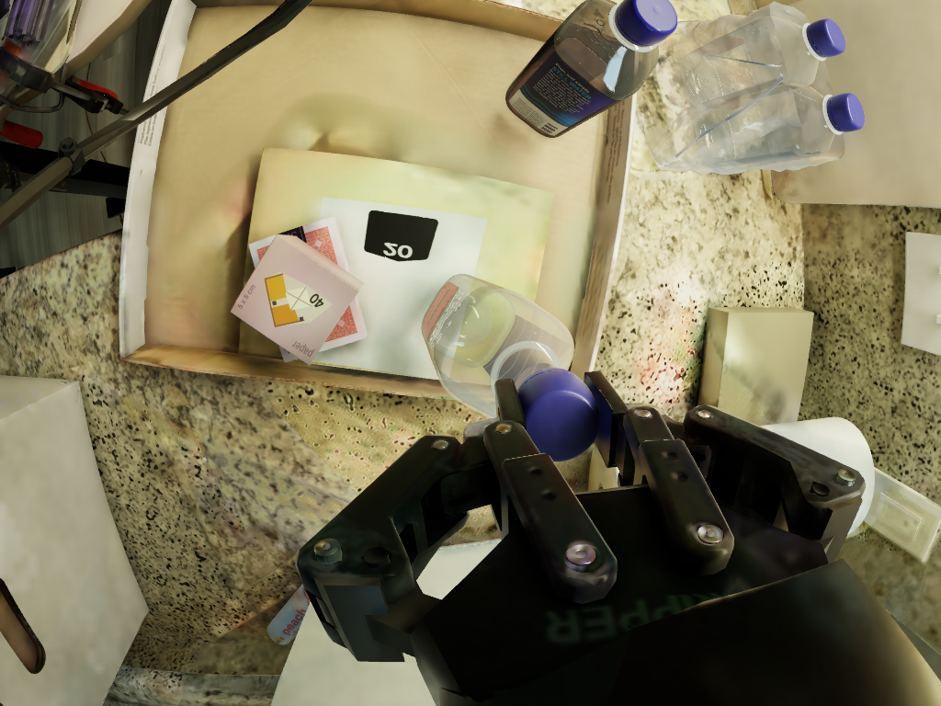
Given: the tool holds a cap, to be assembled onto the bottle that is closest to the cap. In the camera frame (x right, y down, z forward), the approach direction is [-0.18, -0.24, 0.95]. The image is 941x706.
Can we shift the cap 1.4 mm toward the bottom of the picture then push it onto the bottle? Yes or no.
No. That move goes the wrong way. Swing the cap's tail end 10° to the right and 5° toward the top of the picture, pivoting on its leading end. Shift the cap 1.4 mm toward the top of the picture. Then guide it straight on.
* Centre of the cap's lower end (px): (550, 402)
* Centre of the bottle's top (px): (540, 390)
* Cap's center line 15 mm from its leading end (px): (557, 420)
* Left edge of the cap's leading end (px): (512, 402)
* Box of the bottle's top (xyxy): [513, 363, 566, 417]
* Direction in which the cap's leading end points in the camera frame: [-0.01, -0.33, 0.95]
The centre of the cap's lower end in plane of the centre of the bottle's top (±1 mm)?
No
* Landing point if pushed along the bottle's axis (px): (541, 393)
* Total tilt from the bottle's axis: 11°
